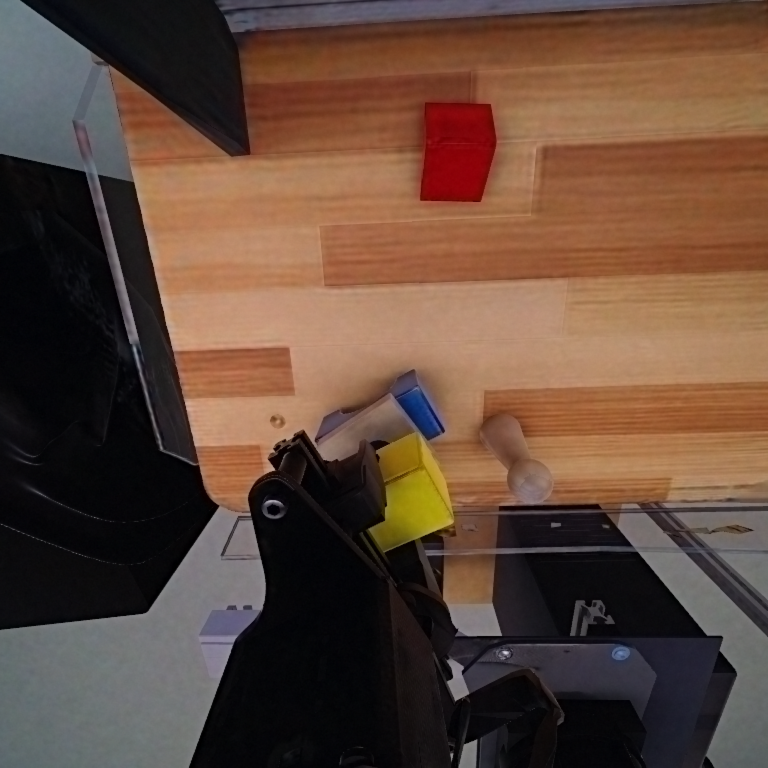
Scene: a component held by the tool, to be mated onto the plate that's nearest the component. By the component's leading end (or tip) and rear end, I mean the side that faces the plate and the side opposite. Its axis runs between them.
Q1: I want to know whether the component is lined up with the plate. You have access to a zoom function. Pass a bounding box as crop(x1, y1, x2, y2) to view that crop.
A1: crop(260, 330, 480, 550)
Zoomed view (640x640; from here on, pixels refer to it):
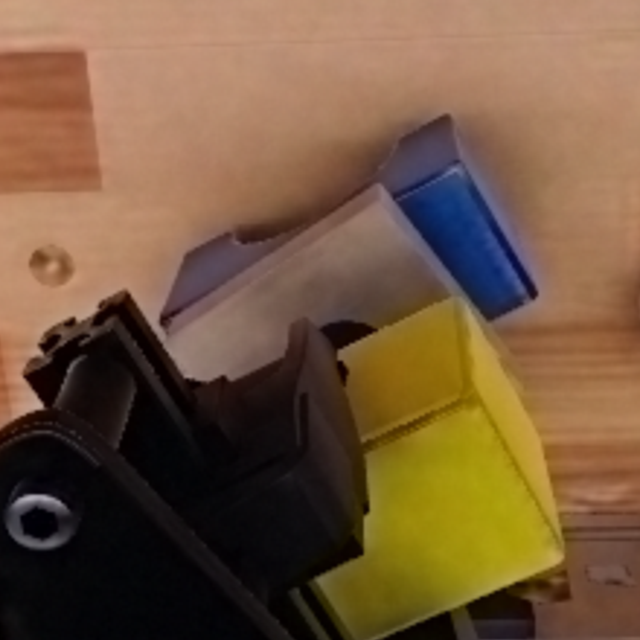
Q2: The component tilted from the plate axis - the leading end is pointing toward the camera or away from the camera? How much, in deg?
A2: away, 1 degree
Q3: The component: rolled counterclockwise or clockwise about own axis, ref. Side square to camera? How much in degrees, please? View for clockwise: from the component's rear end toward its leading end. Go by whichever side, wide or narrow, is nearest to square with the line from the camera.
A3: counterclockwise, 33 degrees
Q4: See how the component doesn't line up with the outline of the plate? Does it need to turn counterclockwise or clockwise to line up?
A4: counterclockwise
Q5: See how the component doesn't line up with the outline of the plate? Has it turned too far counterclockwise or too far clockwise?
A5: clockwise
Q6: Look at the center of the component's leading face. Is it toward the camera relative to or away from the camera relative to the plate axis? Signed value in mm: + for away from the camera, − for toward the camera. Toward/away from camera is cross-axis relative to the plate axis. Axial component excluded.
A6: +3.4
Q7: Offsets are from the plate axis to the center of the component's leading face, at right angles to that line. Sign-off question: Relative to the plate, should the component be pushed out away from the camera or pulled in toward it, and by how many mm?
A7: In toward the camera, 3.4 mm
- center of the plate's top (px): (344, 368)
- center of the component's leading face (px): (323, 447)
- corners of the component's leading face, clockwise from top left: (108, 455), (460, 289), (542, 438), (200, 589)
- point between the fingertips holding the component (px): (327, 475)
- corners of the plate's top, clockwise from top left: (158, 344), (379, 196), (529, 392), (314, 522)
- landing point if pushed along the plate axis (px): (329, 385)
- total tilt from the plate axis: 1 degree
